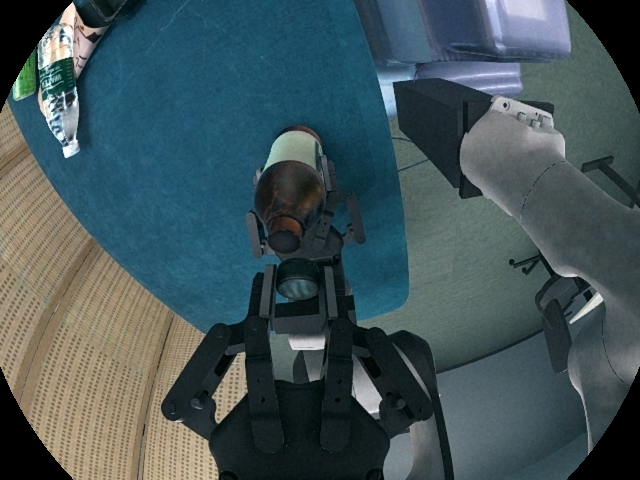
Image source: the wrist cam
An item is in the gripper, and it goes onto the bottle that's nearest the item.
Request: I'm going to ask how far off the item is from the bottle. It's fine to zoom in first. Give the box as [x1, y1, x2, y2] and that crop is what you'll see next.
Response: [230, 190, 350, 310]
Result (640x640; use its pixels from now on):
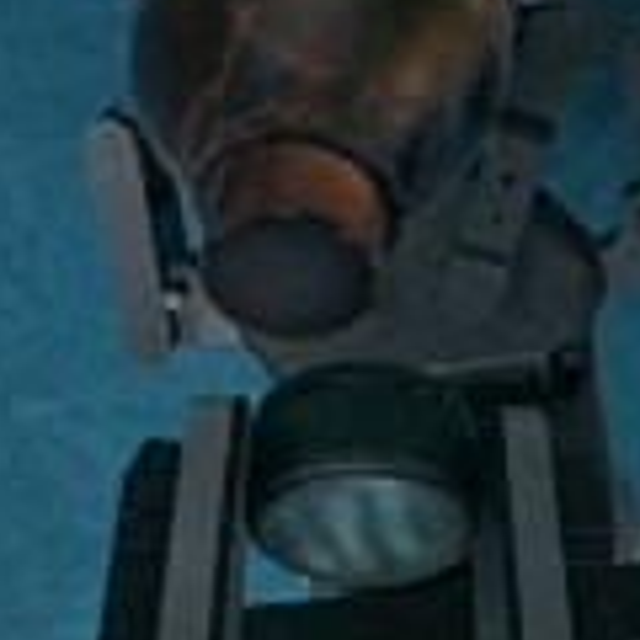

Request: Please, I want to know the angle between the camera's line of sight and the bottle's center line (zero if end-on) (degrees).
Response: 44°

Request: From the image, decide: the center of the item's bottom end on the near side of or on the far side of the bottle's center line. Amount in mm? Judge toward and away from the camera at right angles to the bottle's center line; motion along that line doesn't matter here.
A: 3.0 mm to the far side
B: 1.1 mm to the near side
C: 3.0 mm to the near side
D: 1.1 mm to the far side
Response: A

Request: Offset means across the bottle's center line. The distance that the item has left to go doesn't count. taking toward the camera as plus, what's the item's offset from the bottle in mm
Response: -3.0 mm

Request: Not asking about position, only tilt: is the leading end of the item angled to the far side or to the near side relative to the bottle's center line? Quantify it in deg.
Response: Near side, 2°

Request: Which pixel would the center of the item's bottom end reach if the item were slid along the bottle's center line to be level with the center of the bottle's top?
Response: (370, 301)

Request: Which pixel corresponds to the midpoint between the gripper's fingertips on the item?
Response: (364, 488)

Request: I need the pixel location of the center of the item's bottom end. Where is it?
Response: (363, 431)

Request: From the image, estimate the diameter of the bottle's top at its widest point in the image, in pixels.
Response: 181 px

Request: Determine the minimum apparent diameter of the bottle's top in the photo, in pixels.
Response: 130 px

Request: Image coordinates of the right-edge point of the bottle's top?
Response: (378, 286)

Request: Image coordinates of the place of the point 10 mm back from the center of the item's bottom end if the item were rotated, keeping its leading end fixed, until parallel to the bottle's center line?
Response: (360, 494)

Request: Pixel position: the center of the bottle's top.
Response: (287, 278)

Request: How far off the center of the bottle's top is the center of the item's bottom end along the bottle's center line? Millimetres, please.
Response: 23.5 mm

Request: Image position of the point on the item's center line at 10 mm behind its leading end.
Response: (362, 495)

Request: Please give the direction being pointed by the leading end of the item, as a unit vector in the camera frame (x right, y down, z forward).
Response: [-0.04, -0.71, 0.70]

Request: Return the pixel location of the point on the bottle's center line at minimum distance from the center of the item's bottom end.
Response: (272, 408)

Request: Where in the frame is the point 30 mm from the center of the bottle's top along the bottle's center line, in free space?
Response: (268, 448)

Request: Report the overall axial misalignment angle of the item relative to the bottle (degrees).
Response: 2°
